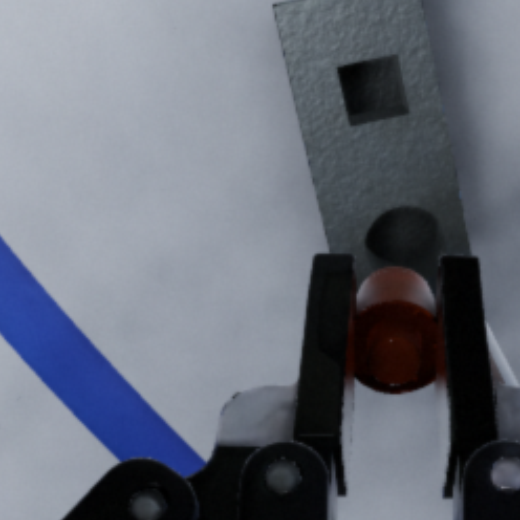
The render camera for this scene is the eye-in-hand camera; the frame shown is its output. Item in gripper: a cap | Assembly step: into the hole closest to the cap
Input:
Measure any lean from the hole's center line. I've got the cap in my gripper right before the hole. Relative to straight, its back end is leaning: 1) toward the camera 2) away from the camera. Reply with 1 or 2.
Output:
1
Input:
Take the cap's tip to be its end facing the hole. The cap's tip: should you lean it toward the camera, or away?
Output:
toward
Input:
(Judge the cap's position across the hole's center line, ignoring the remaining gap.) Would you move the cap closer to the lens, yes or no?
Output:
No
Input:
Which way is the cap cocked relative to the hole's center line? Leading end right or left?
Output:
Right
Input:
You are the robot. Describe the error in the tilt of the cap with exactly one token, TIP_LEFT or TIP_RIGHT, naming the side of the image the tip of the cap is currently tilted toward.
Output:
TIP_RIGHT
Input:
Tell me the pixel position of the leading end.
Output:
x=394, y=300
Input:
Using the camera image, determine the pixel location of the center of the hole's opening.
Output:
x=406, y=246
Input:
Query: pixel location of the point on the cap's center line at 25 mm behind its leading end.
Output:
x=394, y=354
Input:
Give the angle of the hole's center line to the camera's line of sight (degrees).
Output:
19°
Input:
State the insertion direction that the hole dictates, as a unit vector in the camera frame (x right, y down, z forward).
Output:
[-0.07, -0.17, 0.98]
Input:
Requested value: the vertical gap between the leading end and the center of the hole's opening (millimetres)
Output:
42.0 mm
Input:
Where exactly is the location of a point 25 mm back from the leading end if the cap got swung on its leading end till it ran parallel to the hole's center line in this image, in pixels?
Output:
x=408, y=355
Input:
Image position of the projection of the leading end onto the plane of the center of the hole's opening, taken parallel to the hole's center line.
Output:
x=378, y=237
